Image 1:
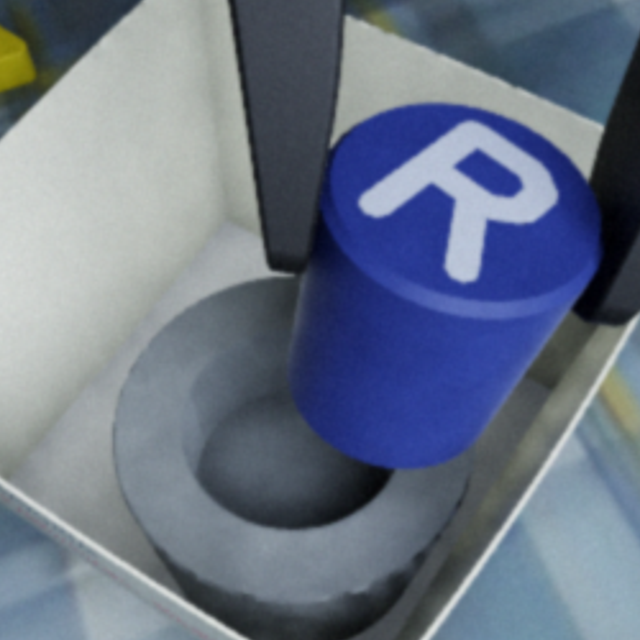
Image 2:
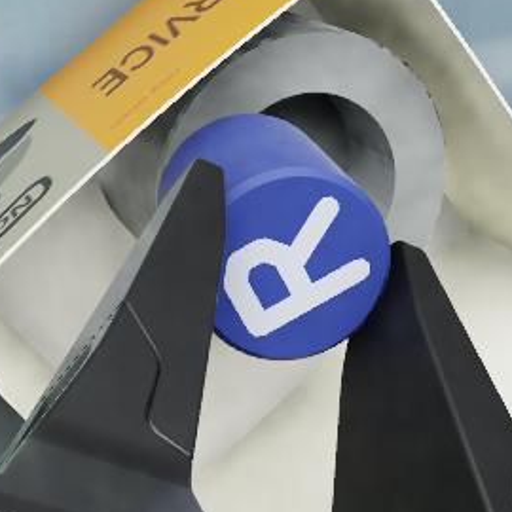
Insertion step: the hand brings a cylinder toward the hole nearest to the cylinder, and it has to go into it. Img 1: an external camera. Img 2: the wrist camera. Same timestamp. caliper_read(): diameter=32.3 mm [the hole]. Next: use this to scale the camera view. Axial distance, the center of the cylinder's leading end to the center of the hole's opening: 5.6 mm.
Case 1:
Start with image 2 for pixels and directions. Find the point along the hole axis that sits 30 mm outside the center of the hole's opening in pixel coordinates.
x=396, y=244

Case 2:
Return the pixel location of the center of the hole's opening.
x=309, y=188

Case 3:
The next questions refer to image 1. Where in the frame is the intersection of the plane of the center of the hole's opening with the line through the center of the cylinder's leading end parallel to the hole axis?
x=383, y=403

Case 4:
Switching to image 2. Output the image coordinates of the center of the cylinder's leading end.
x=244, y=199

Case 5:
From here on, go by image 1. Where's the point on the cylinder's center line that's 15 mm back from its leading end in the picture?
x=422, y=301

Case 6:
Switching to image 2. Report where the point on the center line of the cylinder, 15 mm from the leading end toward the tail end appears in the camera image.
x=267, y=233

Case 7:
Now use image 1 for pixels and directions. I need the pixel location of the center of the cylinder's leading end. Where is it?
x=388, y=382

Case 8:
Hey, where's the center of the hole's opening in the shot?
x=291, y=424

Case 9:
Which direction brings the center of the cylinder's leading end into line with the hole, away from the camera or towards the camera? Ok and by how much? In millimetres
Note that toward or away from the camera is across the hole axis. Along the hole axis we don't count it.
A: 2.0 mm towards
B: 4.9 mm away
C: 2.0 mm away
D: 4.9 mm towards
D

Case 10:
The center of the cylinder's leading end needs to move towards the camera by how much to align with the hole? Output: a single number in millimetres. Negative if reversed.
4.9

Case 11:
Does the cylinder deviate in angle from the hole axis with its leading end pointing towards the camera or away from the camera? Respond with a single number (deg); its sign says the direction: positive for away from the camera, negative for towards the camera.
-6.4

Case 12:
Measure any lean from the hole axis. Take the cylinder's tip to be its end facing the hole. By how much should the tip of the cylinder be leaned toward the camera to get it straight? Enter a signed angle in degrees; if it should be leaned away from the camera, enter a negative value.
-6.4°

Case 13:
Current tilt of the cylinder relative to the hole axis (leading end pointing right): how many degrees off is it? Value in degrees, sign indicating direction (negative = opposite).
-6.6

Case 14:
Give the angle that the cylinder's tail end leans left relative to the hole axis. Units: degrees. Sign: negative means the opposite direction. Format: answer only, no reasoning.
-6.6

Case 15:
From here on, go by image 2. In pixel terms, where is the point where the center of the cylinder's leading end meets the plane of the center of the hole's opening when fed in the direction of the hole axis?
x=232, y=189

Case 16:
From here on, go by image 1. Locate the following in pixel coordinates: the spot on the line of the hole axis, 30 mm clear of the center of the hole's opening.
x=290, y=279

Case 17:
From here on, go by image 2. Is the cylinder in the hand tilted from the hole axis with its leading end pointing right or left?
Right
